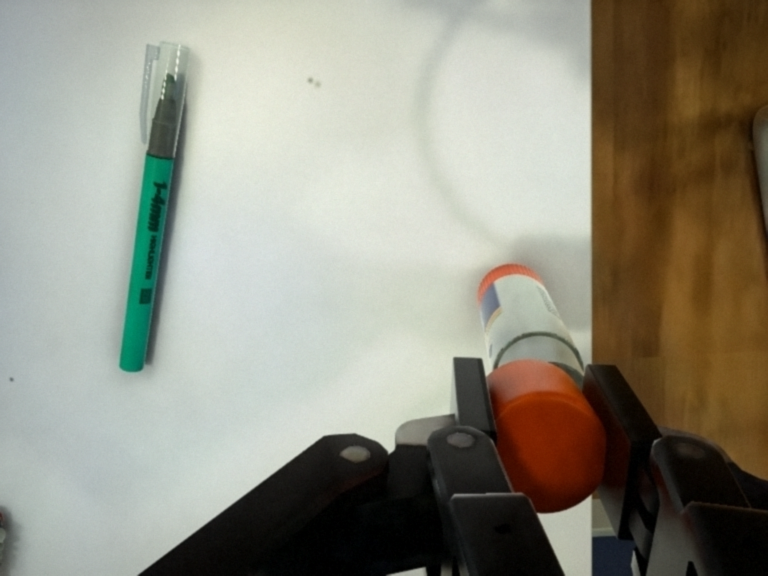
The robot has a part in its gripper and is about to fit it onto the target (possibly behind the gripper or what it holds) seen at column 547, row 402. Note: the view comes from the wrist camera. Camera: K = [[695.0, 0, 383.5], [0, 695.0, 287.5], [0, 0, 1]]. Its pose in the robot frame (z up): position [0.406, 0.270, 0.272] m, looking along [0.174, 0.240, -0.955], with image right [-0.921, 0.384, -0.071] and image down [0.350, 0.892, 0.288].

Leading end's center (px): (527, 413)
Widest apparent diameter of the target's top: 90 px
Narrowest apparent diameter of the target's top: 79 px
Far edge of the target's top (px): (559, 440)
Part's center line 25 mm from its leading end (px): (544, 454)
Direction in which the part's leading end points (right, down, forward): [0.06, -0.17, 0.98]
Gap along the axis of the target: 18 mm
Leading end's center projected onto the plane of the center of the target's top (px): (518, 381)
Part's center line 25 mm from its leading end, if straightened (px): (542, 468)
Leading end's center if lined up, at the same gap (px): (559, 436)
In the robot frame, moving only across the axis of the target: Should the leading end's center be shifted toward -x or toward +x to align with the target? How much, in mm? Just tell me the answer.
-x, 5 mm
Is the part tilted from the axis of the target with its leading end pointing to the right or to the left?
Left
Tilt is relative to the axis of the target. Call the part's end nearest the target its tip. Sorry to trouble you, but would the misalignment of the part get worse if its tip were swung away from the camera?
Yes
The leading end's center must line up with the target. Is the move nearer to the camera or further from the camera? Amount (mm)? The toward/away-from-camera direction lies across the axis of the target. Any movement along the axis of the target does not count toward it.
Further, 8 mm
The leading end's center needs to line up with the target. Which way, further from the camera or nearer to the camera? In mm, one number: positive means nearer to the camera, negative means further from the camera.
-8
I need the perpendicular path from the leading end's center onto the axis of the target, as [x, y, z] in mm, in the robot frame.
[-5.3, 8.6, 0.0]
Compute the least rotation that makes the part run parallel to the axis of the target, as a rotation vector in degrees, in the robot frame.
[-6, 3, 0]
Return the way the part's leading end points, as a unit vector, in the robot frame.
[0.06, 0.11, -0.99]
